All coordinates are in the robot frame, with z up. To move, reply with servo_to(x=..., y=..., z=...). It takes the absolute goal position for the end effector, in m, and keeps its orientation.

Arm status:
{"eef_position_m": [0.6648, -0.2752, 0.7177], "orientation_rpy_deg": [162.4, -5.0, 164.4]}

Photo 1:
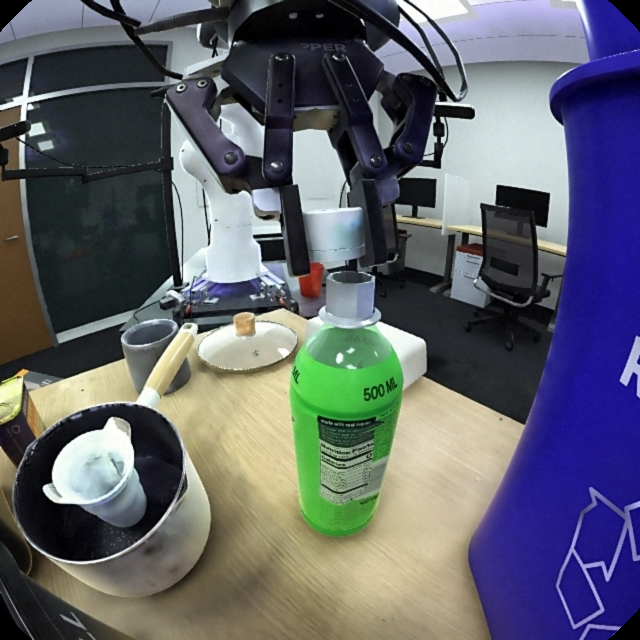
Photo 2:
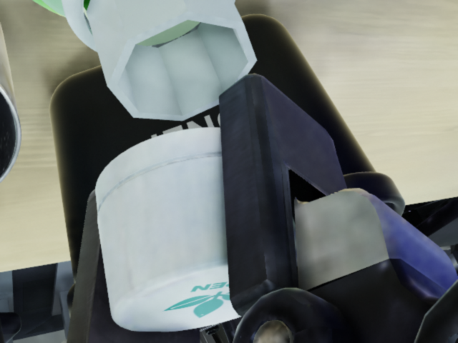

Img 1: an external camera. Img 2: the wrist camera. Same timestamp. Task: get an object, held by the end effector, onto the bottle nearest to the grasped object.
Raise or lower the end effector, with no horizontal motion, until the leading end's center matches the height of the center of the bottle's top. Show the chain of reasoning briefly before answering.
Now at [0.6648, -0.2752, 0.7177]
Move by [0.0000, 0.0000, -0.0123]
x: 0.6648 + 0.0000 = 0.6648
y: -0.2752 + 0.0000 = -0.2752
z: 0.7177 - 0.0123 = 0.7054
So: servo_to(x=0.6648, y=-0.2752, z=0.7054)
